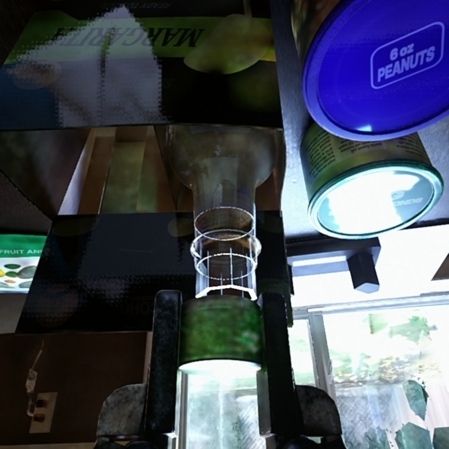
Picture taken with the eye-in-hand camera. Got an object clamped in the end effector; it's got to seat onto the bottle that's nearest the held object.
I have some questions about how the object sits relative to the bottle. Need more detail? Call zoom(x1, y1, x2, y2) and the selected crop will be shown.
zoom(160, 240, 310, 390)
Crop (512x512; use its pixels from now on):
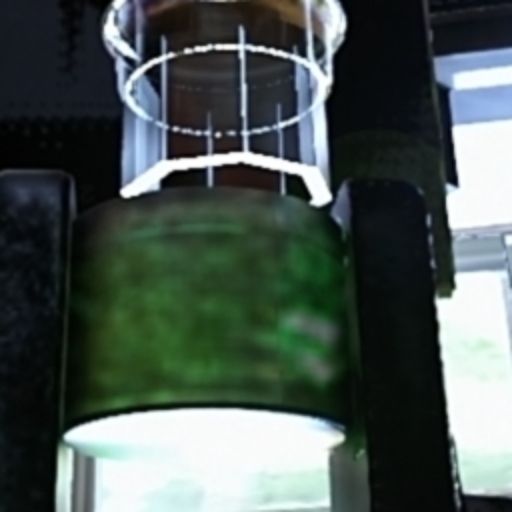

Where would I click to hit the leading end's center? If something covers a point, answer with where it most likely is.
(204, 237)

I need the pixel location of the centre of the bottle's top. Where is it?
(227, 195)

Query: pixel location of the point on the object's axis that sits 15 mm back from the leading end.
(205, 406)

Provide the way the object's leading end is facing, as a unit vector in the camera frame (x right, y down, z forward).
[-0.01, -0.84, 0.54]

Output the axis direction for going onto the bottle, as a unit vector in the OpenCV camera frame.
[-0.02, -0.84, 0.54]

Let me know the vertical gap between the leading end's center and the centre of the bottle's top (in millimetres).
5.8 mm

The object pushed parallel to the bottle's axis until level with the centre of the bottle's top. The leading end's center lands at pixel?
(203, 177)

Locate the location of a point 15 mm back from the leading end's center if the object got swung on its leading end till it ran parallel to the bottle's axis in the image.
(206, 406)

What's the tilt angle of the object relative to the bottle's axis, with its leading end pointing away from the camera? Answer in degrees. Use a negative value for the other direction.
0

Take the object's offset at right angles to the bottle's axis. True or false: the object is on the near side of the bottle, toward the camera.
True

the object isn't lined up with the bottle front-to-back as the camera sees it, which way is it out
forward, toward the camera

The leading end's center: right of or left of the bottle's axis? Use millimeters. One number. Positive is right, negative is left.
-2.3

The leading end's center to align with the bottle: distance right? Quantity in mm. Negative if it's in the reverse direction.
2.3
